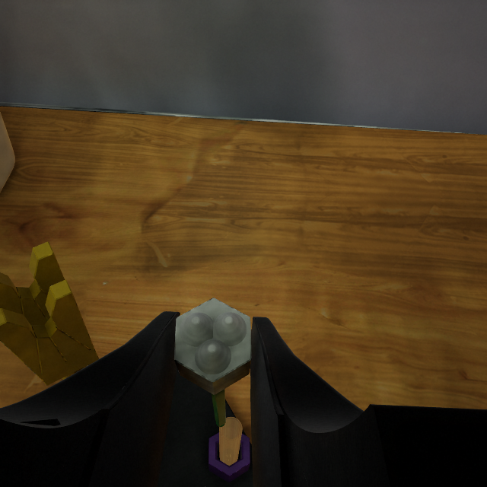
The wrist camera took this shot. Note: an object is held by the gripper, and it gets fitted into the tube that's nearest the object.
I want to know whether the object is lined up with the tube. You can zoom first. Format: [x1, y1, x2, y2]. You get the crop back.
[160, 380, 260, 480]
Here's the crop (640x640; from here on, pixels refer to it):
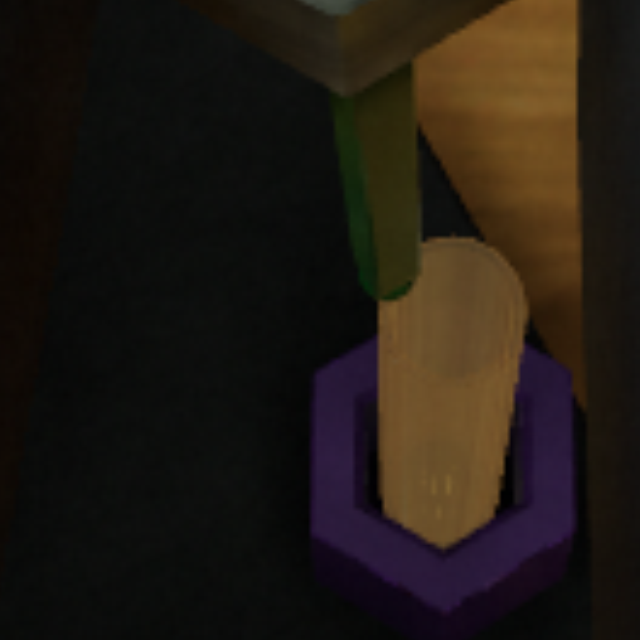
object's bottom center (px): [388, 274]
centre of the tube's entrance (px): [452, 311]
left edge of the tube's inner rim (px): [390, 310]
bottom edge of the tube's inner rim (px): [451, 376]
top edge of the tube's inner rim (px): [453, 247]
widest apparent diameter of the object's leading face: 58 px
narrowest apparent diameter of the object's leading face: 54 px
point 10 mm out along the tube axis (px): [455, 279]
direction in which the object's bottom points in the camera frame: [-0.03, 0.47, 0.88]
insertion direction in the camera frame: [-0.04, 0.56, 0.82]
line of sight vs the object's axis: 8 deg
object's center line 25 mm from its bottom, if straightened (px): [389, 181]
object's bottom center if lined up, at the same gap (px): [458, 234]
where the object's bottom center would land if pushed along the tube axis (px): [387, 349]
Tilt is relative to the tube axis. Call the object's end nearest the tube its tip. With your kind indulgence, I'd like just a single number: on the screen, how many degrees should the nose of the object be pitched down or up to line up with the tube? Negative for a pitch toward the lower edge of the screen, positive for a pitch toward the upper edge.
-6°
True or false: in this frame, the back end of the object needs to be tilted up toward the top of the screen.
True
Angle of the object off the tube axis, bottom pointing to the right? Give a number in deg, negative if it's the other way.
+1
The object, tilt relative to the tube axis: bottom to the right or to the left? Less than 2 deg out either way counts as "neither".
neither
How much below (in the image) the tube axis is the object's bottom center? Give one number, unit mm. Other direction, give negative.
+3
